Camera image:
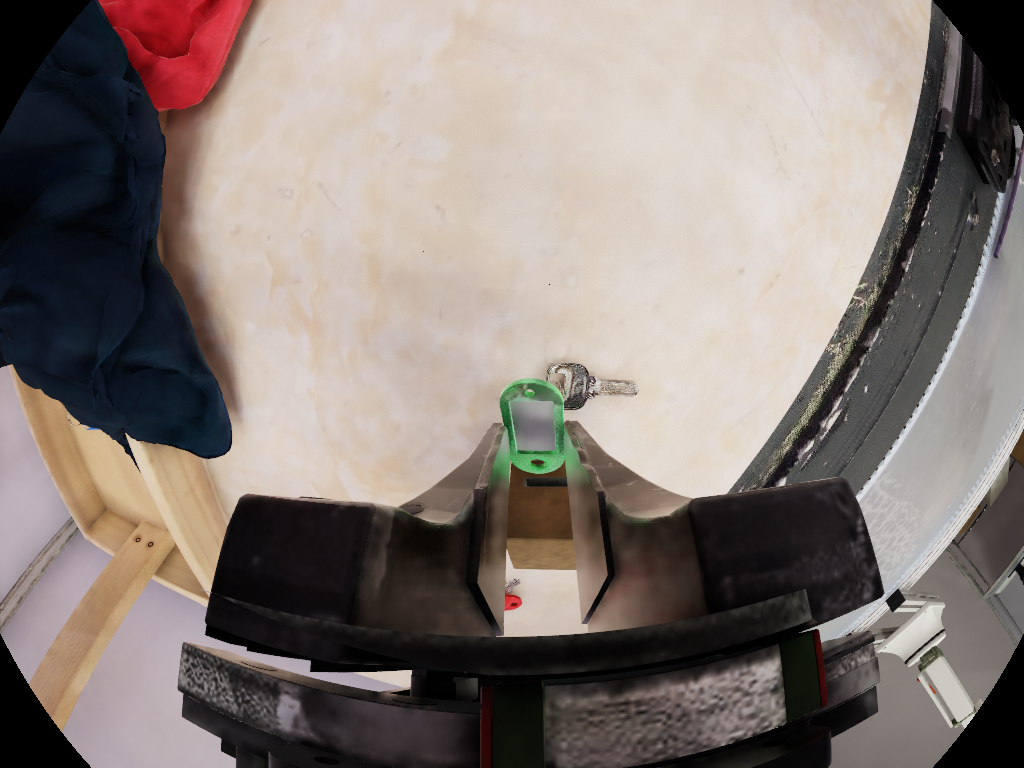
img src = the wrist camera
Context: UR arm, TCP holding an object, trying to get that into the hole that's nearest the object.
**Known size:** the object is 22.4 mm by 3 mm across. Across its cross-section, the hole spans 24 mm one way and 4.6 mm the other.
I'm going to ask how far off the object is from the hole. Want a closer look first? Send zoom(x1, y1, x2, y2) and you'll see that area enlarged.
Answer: zoom(450, 350, 620, 520)
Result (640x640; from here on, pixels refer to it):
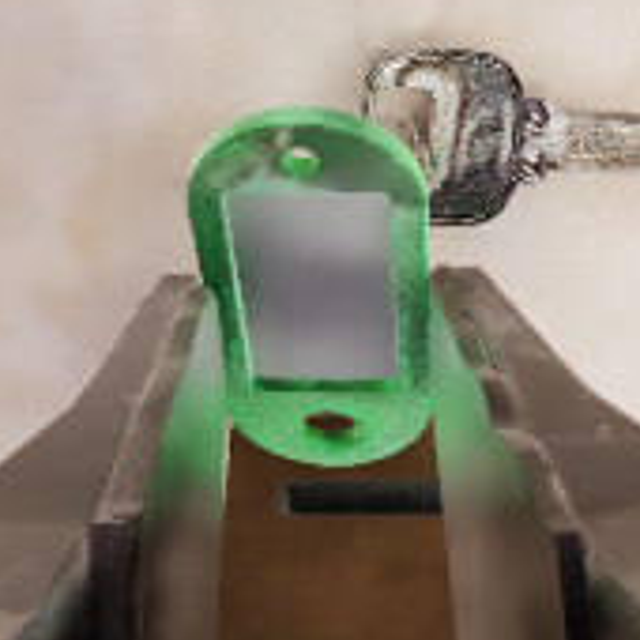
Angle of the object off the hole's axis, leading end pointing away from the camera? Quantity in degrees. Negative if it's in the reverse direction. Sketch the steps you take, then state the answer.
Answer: If it were straight, the object would be seen about 33° from end-on
It's seen about 37° from end-on
Its rear end leans 37 - 33 = 4° further from the camera, so its leading end points nearer to the camera
=> -4
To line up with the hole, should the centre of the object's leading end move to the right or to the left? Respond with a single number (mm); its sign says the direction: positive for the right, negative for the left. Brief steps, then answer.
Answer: Leading end at (333, 457), hole at (384, 497)
Gap along the axis ≈ 16.1 mm
Pushed straight in, it lands at (341, 530)
Its miss has a component of 45.6 px to the left
Scale that way ≈ 8.42 px/mm
Offset = 45.6 / 8.42 = 5.4 mm
=> 5.4
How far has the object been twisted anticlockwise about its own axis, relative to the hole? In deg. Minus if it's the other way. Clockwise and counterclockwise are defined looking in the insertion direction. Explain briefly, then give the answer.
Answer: Across its leading end, its midline runs from (286, 456) to (380, 458)
Matched to the hole, that would run from (286, 457) to (381, 457)
So it's rolled about 1° clockwise
=> -1
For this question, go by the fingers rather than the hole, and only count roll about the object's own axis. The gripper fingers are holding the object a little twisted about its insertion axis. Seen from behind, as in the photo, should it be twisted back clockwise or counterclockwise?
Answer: Counterclockwise
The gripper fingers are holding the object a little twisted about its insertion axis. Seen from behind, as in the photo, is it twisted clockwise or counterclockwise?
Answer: Clockwise
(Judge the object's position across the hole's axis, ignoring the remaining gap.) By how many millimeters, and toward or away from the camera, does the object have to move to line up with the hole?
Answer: 4.0 mm away from the camera.
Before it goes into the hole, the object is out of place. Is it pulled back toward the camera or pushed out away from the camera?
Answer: Pulled back
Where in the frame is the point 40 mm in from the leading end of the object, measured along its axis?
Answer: (305, 190)
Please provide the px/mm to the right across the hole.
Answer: 8.4
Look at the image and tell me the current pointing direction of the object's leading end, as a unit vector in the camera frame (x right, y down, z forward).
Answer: [0.11, 0.76, 0.64]
